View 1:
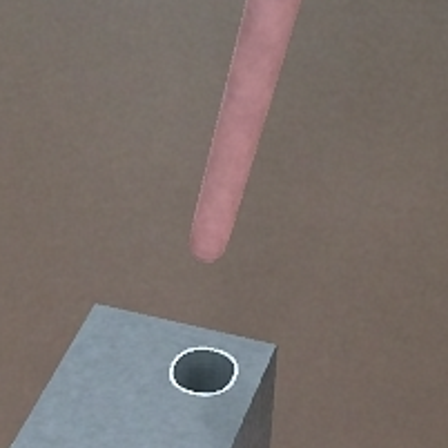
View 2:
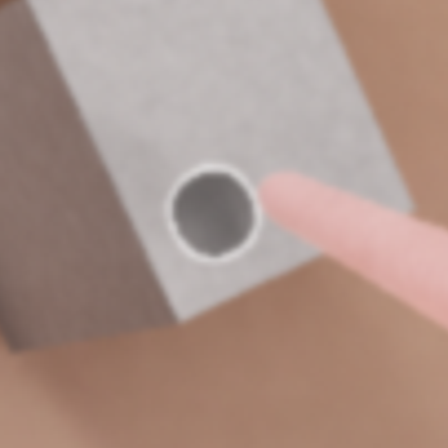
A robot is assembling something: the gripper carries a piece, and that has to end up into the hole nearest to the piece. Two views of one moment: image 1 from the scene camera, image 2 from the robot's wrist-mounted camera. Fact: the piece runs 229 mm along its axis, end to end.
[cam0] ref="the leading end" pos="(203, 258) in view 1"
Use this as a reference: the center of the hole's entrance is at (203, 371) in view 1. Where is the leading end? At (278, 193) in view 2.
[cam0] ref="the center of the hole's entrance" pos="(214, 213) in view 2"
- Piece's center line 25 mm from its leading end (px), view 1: (262, 42)
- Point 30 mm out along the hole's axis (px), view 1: (205, 158)
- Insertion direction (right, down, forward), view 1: [0.06, 0.63, 0.78]
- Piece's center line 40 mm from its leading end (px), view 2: (398, 253)
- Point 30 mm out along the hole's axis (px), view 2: (330, 181)
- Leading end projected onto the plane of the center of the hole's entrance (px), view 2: (214, 211)
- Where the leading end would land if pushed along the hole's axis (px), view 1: (202, 371)

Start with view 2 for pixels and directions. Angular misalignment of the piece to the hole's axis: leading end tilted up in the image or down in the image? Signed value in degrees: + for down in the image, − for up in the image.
-9

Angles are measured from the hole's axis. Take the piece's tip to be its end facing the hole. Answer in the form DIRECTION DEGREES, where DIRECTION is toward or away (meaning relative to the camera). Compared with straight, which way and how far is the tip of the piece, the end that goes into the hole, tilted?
away 9

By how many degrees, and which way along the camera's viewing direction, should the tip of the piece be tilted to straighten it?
9° toward the camera
